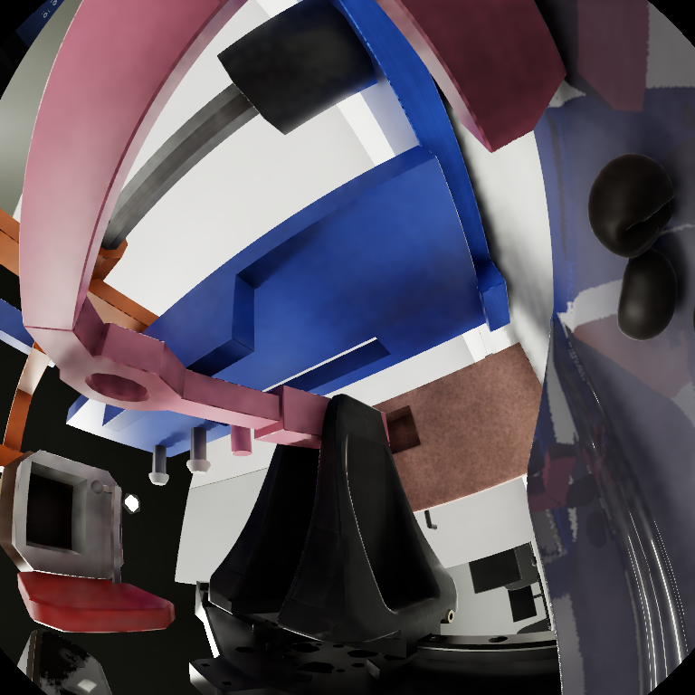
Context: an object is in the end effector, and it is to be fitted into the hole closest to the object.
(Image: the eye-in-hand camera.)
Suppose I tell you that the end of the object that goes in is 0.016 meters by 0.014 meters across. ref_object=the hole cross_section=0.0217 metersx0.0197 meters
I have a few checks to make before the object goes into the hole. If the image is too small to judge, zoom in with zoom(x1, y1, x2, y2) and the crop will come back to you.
zoom(270, 350, 480, 560)
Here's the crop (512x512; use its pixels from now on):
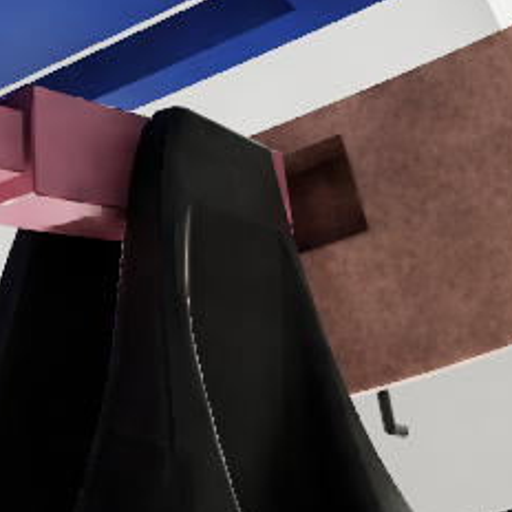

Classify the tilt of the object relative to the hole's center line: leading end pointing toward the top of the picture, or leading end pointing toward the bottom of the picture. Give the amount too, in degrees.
10 deg up

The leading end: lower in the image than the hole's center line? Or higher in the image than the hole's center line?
Lower

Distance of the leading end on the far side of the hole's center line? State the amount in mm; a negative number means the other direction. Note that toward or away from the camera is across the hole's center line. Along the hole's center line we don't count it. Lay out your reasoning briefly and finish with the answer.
Leading end at (250, 203), hole at (301, 200)
Gap along the axis ≈ 15.2 mm
Pushed straight in, it lands at (284, 218)
Its miss has a component of 7.7 px further from the camera
Scale that way ≈ 4.83 px/mm
Offset = 7.7 / 4.83 = 1.6 mm
Final answer: 1.6

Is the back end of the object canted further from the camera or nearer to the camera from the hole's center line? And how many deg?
10 deg further

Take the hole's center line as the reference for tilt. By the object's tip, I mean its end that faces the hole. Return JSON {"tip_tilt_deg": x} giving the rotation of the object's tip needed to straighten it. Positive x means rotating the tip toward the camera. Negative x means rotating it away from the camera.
{"tip_tilt_deg": -10}

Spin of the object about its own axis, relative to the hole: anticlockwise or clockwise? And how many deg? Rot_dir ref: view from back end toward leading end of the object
7 deg clockwise

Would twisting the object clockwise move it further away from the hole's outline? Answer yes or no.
Yes

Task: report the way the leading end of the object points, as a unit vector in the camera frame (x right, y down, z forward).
[0.67, 0.30, 0.68]

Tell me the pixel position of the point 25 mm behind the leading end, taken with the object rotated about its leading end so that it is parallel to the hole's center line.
(178, 170)
